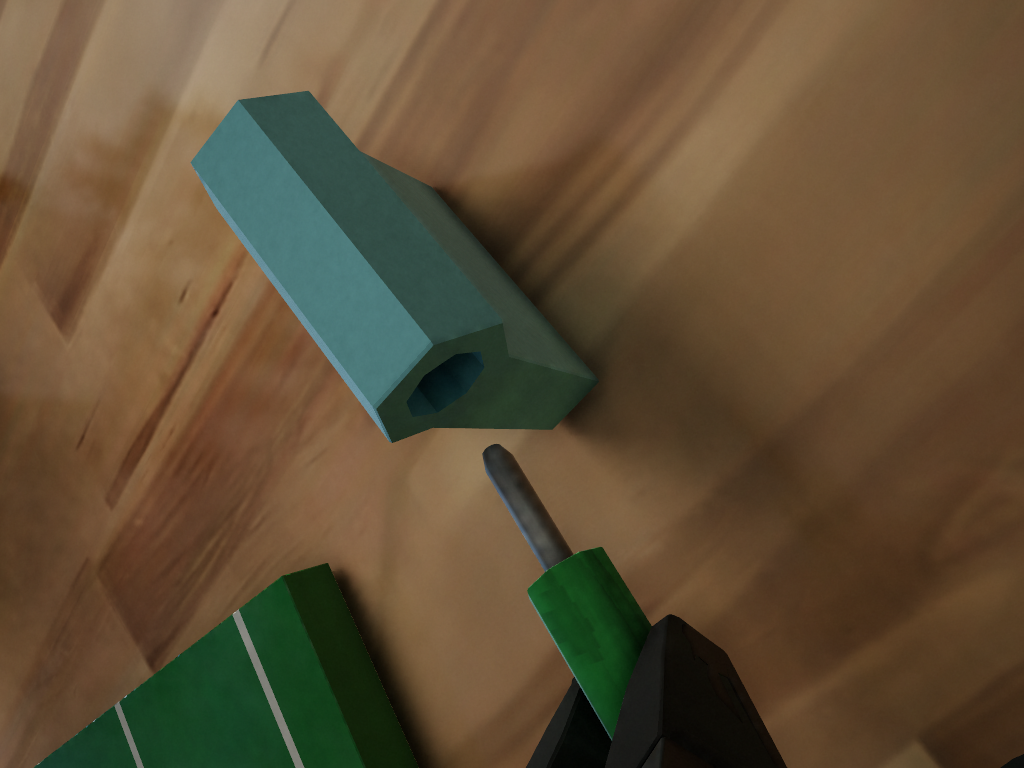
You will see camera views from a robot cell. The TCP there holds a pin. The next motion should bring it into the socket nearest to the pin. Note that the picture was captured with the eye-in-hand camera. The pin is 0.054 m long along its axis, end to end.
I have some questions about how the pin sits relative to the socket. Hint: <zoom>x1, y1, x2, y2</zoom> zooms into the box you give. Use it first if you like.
<zoom>190, 200, 750, 760</zoom>
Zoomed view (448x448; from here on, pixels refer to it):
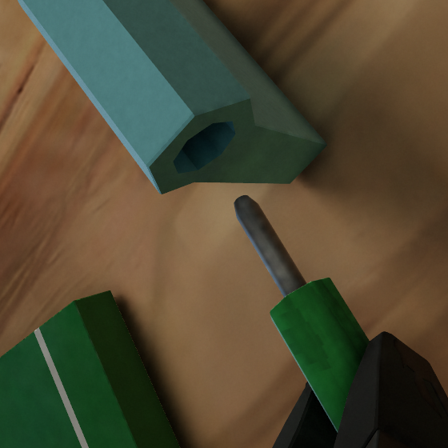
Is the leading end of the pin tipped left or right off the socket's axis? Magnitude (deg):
right, 7°
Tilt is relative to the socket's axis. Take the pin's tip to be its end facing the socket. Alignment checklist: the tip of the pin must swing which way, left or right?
left
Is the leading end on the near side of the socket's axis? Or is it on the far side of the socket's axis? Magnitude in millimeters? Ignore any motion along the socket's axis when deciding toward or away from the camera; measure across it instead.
far side, 9.9 mm
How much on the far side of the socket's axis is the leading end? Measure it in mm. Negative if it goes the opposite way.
9.9
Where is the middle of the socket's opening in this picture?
[205, 147]
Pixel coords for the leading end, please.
[240, 198]
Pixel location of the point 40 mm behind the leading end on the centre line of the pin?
[346, 374]
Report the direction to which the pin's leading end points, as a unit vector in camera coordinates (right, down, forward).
[-0.49, -0.78, 0.40]
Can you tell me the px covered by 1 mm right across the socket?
5.2
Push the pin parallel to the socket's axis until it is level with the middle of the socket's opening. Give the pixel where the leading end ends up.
[214, 166]
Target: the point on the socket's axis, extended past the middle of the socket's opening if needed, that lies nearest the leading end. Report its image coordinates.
[231, 181]
